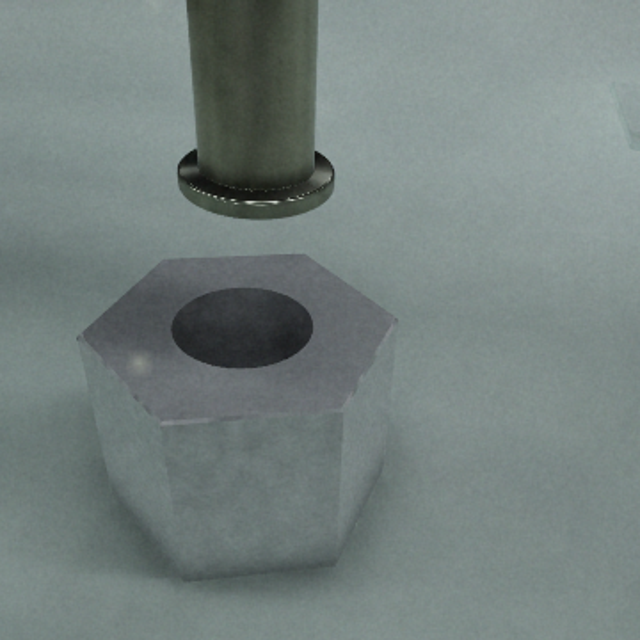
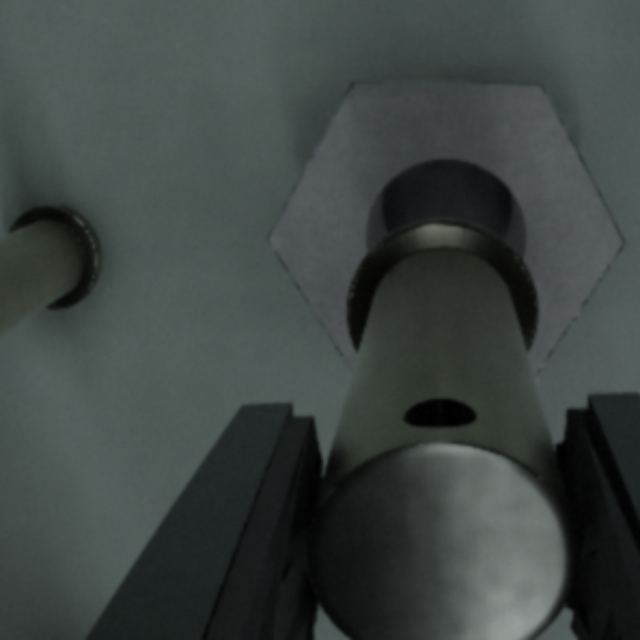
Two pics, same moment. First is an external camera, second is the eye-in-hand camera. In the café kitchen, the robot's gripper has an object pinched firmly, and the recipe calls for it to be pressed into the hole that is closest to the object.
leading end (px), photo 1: [257, 185]
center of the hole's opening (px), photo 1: [243, 325]
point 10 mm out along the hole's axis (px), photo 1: [240, 282]
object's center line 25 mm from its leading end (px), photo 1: [253, 28]
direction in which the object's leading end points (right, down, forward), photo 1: [-0.07, 0.75, 0.66]
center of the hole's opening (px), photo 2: [446, 238]
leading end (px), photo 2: [442, 309]
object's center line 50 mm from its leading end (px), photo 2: [442, 472]
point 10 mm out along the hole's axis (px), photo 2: [445, 249]
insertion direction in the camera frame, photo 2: [0.03, -0.45, 0.89]
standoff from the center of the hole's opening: 30.6 mm
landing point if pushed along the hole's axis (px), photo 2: [444, 262]
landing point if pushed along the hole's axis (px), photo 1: [262, 331]

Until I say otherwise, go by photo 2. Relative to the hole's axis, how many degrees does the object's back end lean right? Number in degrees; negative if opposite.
0.6

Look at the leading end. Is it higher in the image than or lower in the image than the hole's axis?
lower

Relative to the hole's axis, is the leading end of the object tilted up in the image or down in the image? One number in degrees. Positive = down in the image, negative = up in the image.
-0.4
